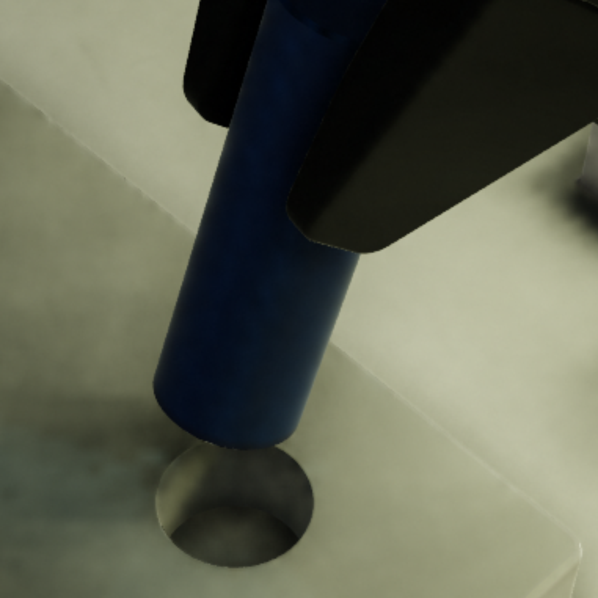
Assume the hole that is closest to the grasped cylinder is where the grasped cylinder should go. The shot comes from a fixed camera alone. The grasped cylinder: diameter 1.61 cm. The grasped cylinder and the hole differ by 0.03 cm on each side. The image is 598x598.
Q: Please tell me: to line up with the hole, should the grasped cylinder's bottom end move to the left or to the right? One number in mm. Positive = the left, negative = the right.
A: -1.1
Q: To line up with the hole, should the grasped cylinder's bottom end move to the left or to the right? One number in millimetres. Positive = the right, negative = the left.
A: 1.1
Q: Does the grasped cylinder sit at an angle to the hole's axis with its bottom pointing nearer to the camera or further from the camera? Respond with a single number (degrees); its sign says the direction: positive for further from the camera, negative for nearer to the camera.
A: -14
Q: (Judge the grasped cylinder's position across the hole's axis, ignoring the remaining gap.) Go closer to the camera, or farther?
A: Closer.
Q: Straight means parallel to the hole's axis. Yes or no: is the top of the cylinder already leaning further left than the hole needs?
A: no
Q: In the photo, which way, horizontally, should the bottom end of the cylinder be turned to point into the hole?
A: Right
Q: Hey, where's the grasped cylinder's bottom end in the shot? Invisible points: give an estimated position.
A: x=226, y=401
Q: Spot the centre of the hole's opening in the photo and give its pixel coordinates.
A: x=234, y=500
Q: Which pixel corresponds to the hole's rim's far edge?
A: x=235, y=436
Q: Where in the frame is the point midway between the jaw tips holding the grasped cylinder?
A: x=289, y=189
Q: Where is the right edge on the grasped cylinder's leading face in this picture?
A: x=299, y=416
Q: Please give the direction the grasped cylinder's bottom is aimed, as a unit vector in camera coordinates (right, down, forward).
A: [-0.29, 0.73, 0.62]
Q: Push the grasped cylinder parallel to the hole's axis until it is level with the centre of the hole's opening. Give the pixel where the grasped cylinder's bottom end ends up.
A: x=225, y=453
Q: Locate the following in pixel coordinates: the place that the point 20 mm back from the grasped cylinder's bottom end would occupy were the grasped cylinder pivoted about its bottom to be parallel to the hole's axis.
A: x=227, y=280
